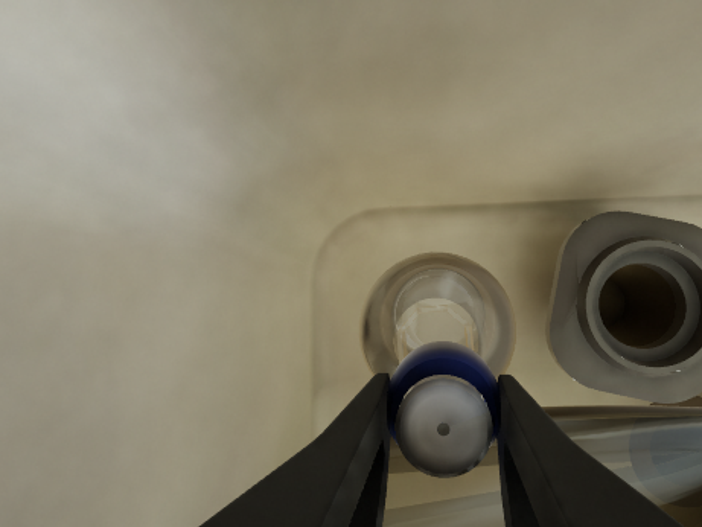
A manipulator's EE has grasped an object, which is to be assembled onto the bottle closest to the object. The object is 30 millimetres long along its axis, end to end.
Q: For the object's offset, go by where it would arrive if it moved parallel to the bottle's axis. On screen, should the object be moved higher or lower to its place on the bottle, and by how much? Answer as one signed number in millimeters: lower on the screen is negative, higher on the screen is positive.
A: +11.6 mm

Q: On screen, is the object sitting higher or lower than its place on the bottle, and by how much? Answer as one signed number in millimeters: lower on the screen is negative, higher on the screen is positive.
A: -11.6 mm

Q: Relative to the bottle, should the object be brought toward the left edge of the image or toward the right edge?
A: It should be brought toward the left edge.
